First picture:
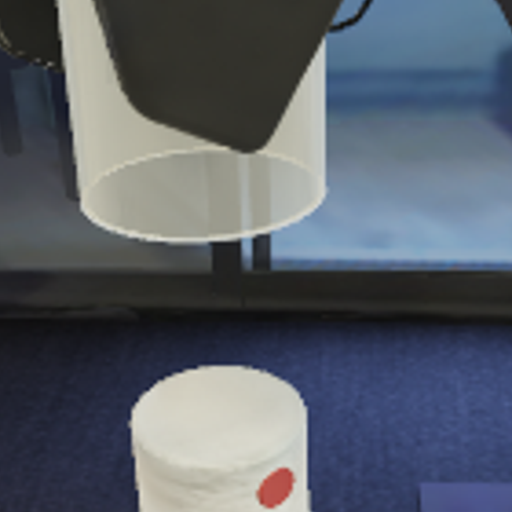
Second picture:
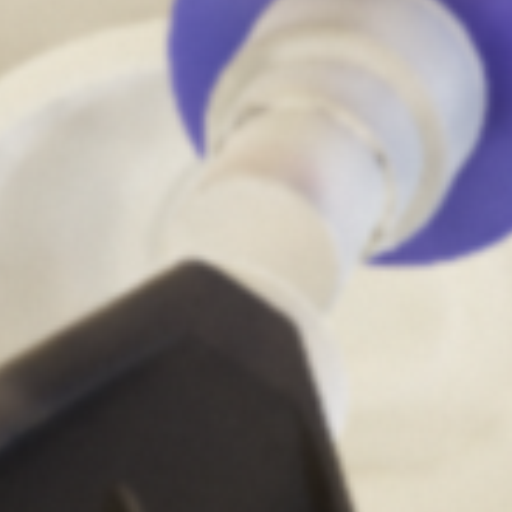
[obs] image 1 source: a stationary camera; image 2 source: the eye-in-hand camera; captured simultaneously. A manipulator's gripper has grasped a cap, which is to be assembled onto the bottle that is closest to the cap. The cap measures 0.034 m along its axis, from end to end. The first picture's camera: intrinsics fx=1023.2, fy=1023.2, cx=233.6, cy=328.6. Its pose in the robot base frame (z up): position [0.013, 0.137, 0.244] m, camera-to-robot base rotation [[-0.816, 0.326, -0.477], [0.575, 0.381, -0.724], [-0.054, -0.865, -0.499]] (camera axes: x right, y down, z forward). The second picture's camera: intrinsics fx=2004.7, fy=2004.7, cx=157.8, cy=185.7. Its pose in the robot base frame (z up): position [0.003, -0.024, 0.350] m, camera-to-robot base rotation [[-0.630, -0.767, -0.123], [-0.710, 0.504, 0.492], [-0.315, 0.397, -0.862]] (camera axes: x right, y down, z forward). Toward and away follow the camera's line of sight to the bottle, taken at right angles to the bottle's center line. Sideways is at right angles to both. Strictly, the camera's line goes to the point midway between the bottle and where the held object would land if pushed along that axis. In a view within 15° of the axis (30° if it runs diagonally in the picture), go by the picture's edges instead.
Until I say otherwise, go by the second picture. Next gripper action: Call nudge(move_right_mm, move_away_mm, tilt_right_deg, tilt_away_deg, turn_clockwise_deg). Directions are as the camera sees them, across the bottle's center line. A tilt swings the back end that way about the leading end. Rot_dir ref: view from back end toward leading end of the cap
nudge(-2.8, 1.9, -1, -1, 0)
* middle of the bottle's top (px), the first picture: (218, 409)
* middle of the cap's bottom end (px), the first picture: (203, 191)
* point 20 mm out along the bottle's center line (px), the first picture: (204, 223)
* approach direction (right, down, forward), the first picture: [0.05, 0.87, 0.50]
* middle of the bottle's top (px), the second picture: (252, 263)
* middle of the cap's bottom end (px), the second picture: (220, 374)
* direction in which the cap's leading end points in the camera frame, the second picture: [0.31, -0.41, 0.86]
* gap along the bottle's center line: 22 mm
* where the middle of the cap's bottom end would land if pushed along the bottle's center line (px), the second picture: (287, 263)
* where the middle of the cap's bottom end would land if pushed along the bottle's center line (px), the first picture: (217, 390)
